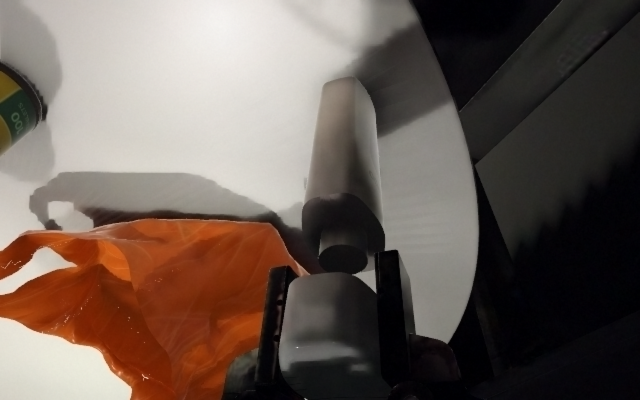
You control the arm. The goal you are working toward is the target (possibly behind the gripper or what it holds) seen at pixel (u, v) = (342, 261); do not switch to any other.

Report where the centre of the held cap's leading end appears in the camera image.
(340, 315)
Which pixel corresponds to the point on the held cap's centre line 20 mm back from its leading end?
(336, 379)
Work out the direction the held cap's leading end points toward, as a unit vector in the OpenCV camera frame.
[0.09, -0.68, 0.73]
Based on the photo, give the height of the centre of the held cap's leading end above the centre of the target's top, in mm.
23.3 mm
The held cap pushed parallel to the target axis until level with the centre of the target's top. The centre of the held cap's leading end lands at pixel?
(343, 258)
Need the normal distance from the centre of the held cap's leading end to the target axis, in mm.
1.6 mm
